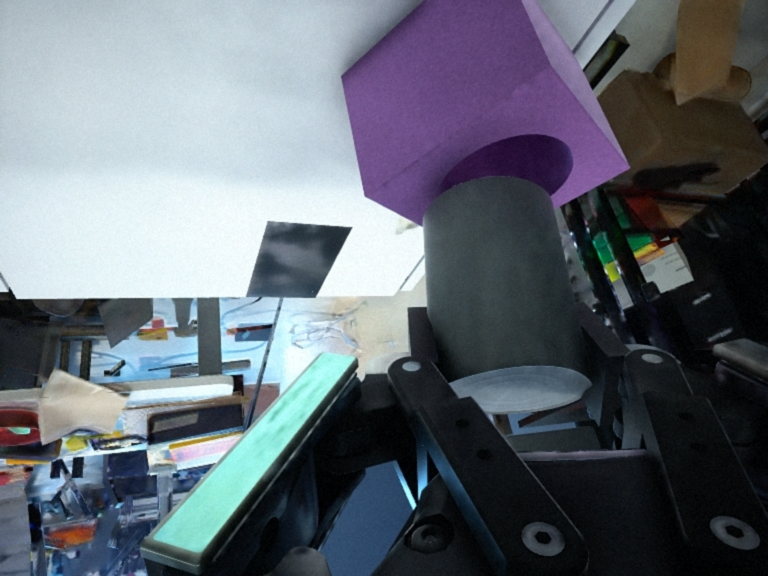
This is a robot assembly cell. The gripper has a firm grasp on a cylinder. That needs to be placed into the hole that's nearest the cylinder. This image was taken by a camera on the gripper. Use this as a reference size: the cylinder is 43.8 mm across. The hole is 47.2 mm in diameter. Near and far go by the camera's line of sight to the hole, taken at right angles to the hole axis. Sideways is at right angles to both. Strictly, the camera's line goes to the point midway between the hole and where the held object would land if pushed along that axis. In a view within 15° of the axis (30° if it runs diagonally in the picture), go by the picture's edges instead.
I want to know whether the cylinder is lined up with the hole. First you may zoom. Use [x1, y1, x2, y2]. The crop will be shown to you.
[330, 30, 760, 460]
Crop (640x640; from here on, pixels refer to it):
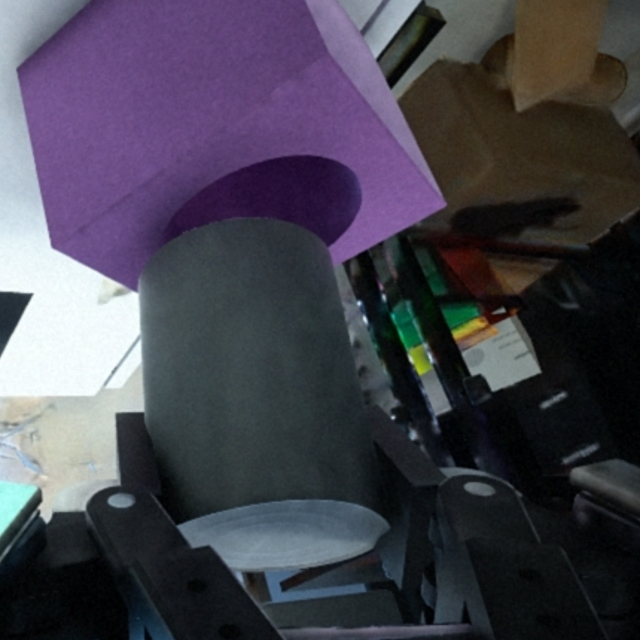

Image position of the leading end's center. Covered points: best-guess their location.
[233, 279]

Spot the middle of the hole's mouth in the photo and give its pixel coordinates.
[259, 228]

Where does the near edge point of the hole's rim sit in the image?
[242, 166]

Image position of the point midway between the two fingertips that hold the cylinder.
[243, 446]

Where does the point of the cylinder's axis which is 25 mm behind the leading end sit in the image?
[246, 372]

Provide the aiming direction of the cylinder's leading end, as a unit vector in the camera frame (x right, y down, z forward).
[-0.02, -0.87, 0.50]

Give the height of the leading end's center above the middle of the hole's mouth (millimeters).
11.5 mm

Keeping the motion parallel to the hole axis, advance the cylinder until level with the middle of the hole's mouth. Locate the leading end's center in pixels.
[220, 239]

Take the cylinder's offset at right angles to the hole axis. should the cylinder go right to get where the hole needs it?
yes

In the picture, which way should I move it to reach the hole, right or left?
right

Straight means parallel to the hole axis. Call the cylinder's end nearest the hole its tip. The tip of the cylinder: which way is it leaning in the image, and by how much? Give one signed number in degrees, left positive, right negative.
-7°

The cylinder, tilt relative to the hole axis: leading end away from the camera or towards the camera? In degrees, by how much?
away, 6°

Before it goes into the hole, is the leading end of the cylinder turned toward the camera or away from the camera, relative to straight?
away

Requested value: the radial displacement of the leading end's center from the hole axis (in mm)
9.5 mm

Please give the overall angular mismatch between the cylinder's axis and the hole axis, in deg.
10°
